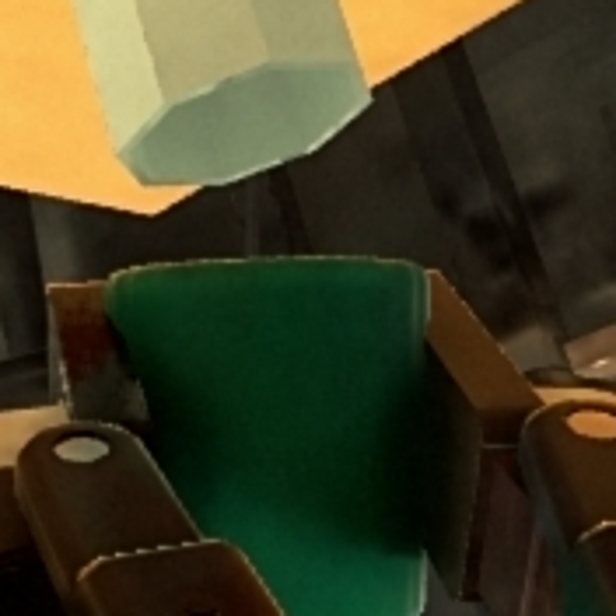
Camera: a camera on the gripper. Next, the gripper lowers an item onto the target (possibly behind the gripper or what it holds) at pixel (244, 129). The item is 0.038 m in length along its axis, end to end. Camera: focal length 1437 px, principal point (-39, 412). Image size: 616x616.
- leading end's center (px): (262, 268)
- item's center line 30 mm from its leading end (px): (265, 541)
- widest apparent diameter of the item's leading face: 323 px
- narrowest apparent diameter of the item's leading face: 22 px
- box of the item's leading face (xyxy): [105, 255, 428, 279]
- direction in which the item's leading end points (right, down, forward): [-0.02, -1.00, -0.03]
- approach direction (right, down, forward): [-0.22, -0.94, 0.27]
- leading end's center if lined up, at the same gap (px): (282, 253)
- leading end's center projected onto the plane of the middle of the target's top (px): (225, 146)

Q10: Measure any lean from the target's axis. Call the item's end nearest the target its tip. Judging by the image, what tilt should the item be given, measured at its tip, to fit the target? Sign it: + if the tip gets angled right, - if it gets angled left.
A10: -16°

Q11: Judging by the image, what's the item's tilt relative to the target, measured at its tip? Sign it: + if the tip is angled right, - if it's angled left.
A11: 16°

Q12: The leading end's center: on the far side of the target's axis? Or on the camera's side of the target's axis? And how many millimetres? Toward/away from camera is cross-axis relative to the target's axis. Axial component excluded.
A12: far side, 3.0 mm

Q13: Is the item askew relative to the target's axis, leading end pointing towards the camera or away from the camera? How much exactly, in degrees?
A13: towards, 14°

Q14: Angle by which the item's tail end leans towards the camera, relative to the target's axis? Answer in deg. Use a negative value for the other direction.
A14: -14
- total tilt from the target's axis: 21°
